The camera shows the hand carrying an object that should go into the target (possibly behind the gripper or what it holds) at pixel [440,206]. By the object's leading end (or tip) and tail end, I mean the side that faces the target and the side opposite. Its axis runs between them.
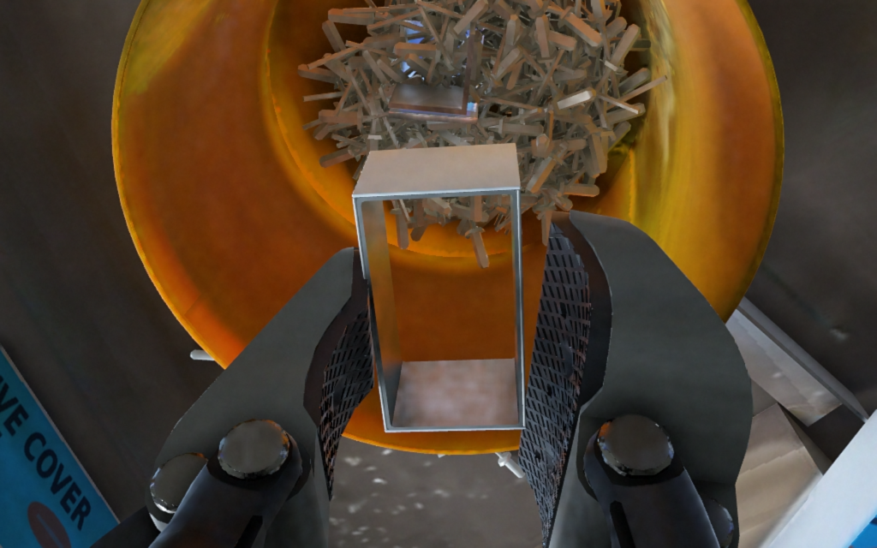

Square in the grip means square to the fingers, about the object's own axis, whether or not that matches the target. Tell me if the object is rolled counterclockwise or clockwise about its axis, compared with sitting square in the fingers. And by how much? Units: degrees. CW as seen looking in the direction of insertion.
Counterclockwise, 5°
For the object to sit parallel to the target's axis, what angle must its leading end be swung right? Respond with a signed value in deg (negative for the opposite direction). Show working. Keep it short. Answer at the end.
Leading end at (451, 264)
20 mm back along its center line: (446, 321)
If it were straight, that would be at (445, 322)
The difference has a component of 0.7 px right
At about 6.18 px/mm, that's 0.7 / 6.18 = 0.1 mm
Its tail end leans asin(0.1 / 20) = 0° that way
Answer: 0
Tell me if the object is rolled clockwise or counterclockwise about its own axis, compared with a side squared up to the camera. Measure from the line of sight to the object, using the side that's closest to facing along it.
Counterclockwise
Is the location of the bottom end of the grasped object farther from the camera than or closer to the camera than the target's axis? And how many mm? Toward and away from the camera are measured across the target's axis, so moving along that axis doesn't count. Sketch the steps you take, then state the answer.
Leading end at (451, 264), target at (440, 206)
Gap along the axis ≈ 1.2 mm
Pushed straight in, it lands at (451, 261)
Its miss has a component of 53.4 px farther from the camera
Scale that way ≈ 4.91 px/mm
Offset = 53.4 / 4.91 = 10.9 mm
Answer: Farther, 10.9 mm
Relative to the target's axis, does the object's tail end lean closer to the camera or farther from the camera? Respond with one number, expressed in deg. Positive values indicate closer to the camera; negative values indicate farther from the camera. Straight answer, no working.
1
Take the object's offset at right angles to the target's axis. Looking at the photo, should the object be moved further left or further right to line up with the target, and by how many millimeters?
Further left, 3.1 mm
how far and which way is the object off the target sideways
3.1 mm right
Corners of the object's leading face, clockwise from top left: (369, 150), (515, 142), (521, 363), (396, 366)
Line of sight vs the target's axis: 24°
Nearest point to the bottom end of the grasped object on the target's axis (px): (440, 208)
